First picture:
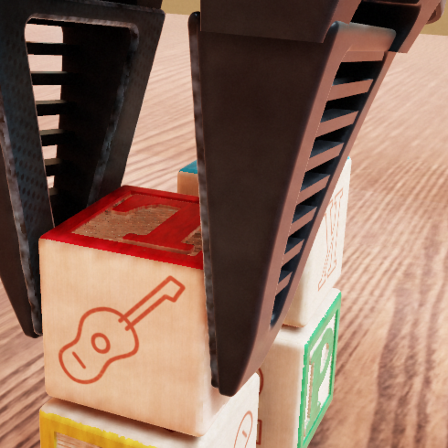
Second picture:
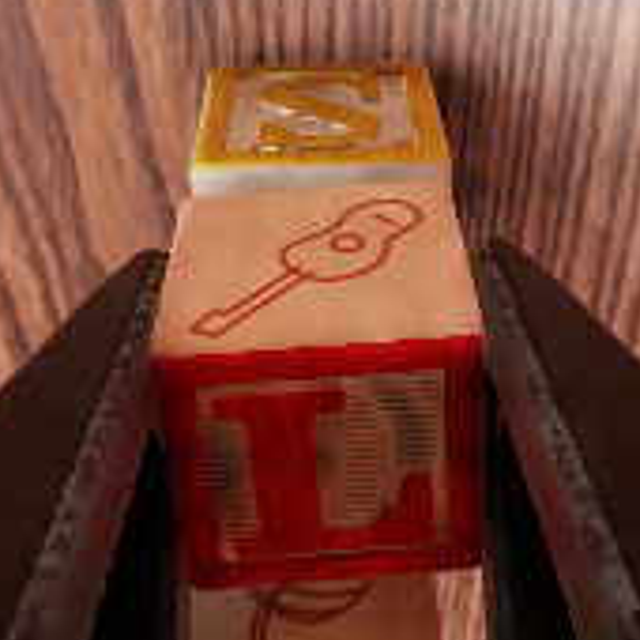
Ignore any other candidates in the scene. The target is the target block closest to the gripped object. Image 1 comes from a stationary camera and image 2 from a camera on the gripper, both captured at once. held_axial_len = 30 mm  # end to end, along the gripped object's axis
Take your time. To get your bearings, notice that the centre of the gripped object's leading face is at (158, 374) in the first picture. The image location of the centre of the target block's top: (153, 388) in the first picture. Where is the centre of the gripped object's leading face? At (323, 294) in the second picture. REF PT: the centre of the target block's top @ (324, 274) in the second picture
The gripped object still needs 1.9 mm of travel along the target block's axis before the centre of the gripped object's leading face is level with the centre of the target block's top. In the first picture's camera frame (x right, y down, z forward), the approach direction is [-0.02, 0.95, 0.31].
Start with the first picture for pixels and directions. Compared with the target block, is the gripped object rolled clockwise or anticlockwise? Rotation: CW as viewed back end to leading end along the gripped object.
anticlockwise
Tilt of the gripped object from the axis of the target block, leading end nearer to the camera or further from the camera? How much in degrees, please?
further, 1°
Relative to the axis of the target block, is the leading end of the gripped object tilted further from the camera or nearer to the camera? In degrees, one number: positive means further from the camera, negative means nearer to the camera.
1
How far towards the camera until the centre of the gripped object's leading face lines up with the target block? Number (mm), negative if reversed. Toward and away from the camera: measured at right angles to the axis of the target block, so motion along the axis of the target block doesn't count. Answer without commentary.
1.3
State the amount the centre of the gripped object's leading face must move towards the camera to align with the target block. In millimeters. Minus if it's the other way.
1.3
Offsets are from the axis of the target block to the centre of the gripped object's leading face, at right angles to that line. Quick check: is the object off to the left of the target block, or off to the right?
It's off to the right.
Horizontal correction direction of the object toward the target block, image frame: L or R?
L
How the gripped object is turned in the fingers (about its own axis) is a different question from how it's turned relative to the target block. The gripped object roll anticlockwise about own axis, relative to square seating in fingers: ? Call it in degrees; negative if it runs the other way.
2
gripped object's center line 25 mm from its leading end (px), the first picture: (159, 246)
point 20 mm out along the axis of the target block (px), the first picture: (154, 285)
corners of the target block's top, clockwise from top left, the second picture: (186, 167), (454, 159), (446, 369), (208, 378)
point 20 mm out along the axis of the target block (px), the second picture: (327, 383)
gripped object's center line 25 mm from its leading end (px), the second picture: (327, 439)
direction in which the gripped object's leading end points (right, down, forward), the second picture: [-0.06, -0.47, 0.88]
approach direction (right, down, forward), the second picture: [-0.06, -0.49, 0.87]
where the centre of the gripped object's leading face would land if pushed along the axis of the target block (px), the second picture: (323, 285)
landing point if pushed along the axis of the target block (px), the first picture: (158, 384)
